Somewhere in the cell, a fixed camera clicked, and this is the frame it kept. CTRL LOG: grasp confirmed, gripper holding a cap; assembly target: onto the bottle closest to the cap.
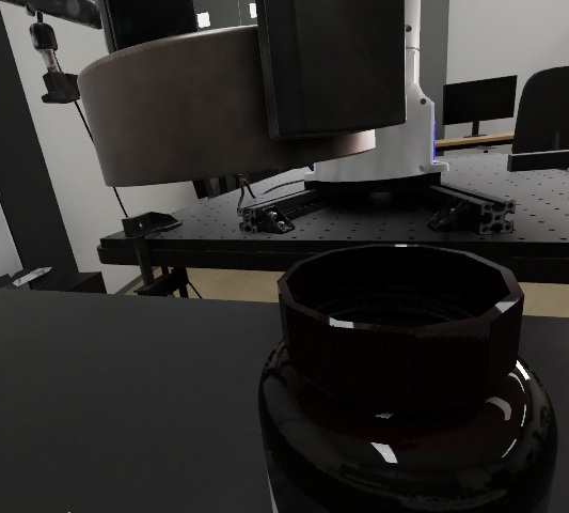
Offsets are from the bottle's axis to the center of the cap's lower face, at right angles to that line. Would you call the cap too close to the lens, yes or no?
No
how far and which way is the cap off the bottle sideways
29 mm left
